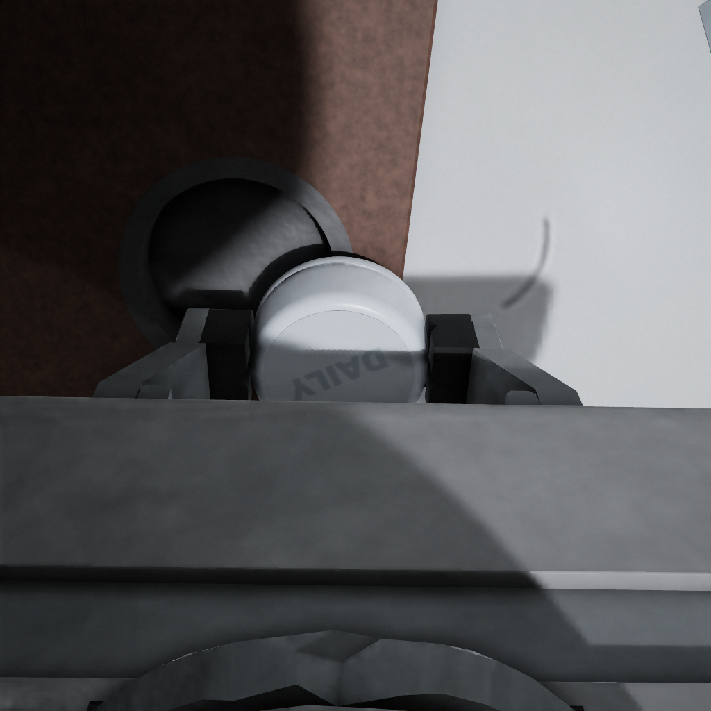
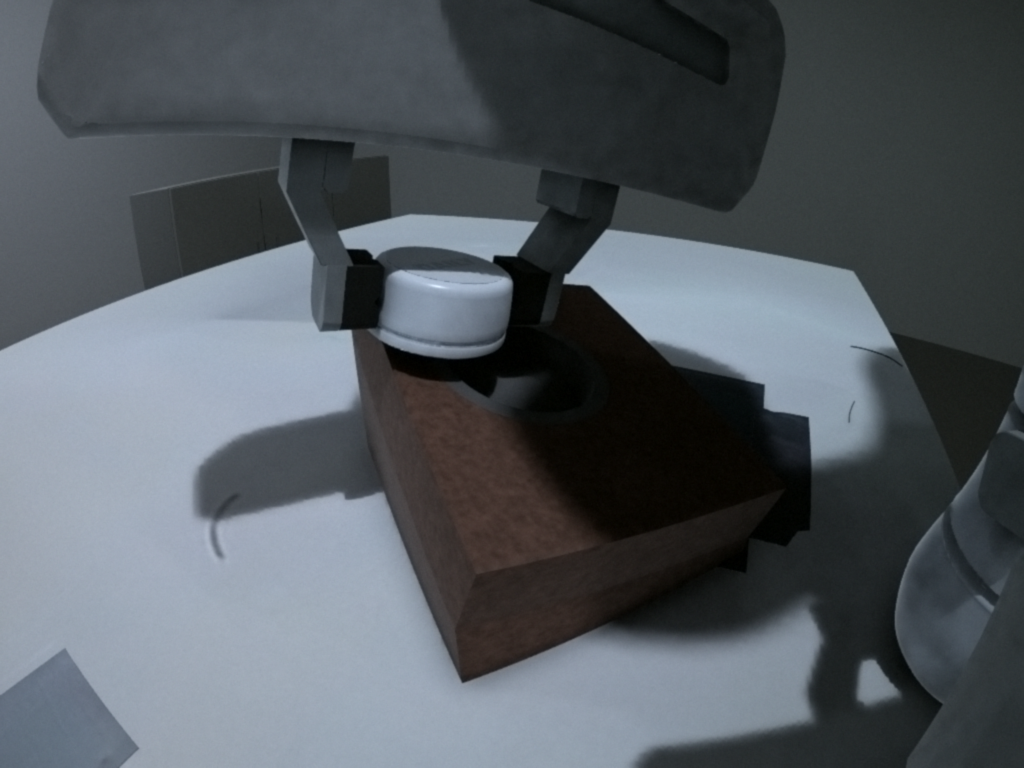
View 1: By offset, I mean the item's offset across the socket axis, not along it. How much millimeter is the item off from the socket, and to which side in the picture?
25.3 mm to the right
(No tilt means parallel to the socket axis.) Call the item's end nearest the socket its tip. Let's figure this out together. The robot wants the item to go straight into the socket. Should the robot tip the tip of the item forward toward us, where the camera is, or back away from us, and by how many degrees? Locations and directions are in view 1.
Back away from us, 8 degrees.
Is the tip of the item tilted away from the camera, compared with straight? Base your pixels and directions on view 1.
No
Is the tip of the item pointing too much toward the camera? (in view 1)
Yes
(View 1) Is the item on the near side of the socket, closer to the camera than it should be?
No
